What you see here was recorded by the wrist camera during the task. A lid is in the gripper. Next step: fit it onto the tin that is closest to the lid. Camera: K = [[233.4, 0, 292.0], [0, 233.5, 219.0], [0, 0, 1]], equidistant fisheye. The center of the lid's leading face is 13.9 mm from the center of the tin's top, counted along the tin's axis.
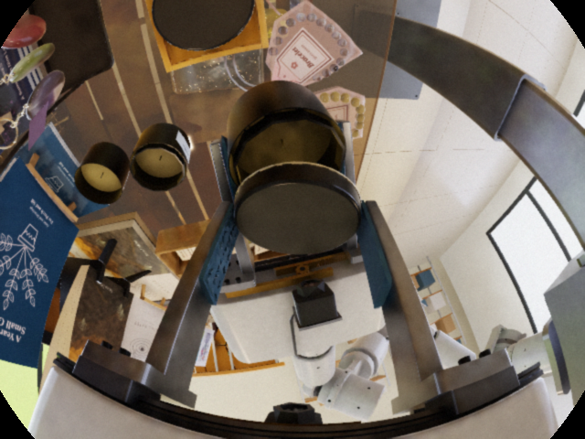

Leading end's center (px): (297, 210)
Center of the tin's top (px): (291, 168)
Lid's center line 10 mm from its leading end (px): (297, 225)
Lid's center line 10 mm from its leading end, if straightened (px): (302, 225)
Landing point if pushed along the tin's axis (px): (291, 191)

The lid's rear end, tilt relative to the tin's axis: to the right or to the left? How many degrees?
Left, 14.8°

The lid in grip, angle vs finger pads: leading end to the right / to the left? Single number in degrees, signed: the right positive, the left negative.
0.3

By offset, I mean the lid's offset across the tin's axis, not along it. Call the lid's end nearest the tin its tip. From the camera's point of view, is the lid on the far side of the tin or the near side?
The far side
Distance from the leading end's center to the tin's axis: 17.3 mm
